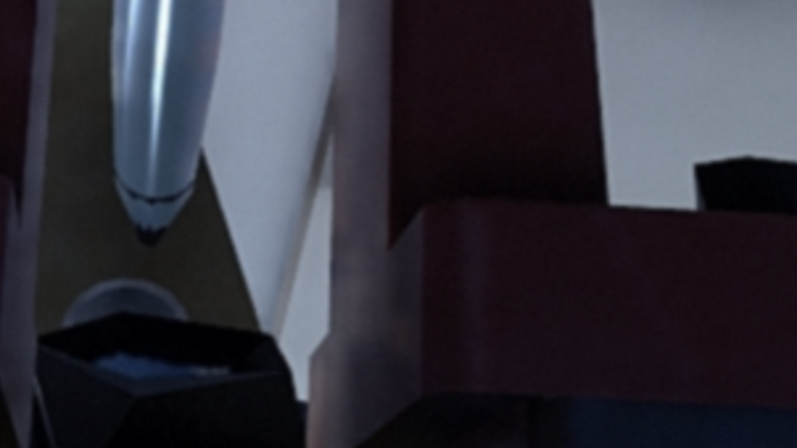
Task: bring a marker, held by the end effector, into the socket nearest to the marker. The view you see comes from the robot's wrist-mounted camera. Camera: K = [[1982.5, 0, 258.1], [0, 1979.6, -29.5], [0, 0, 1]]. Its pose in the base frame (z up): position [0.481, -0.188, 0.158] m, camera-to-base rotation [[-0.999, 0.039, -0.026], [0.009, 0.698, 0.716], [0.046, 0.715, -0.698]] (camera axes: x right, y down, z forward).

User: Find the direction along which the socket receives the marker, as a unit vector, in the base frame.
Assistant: [0.05, 1.00, 0.00]
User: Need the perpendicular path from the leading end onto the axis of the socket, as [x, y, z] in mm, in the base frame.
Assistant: [2.2, -0.1, 7.9]
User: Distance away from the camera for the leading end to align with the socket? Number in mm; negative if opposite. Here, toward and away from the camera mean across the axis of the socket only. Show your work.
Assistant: Leading end at [149, 236], socket at [125, 331]
Gap along the axis ≈ 3.0 mm
Pushed straight in, it lands at [149, 256]
Its miss has a component of 74.2 px away from the camera
Scale that way ≈ 9.37 px/mm
Offset = 74.2 / 9.37 = 7.9 mm
Final answer: -7.9
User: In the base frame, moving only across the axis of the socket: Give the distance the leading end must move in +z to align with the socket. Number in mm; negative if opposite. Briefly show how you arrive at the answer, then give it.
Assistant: Move right ≈ -2.2 mm, along [-1.00, 0.05, -0.01]
Move away from the camera ≈ -7.9 mm, along [0.01, 0.00, -1.00]
z: -2.2 × -0.01 + -7.9 × -1.0 = 7.9 mm
Final answer: 7.9
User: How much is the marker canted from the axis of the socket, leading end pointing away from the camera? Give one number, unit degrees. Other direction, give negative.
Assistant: 1
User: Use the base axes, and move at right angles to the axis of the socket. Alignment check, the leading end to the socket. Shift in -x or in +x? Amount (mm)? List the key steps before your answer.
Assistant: Move right ≈ -2.2 mm, along [-1.00, 0.05, -0.01]
Move away from the camera ≈ -7.9 mm, along [0.01, 0.00, -1.00]
x: -2.2 × -1.0 + -7.9 × 0.01 = 2.1 mm
Final answer: 2.1 mm +x
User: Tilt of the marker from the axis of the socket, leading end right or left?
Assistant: left
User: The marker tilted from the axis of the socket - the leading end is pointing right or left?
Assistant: left
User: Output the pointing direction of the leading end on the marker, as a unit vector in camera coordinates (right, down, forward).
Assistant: [-0.09, 0.68, 0.72]
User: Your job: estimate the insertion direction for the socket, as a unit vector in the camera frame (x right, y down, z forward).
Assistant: [-0.04, 0.70, 0.71]
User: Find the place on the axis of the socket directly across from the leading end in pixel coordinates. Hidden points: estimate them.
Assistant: [125, 311]
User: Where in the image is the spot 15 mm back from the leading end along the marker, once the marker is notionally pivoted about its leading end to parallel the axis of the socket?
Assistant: [149, 128]
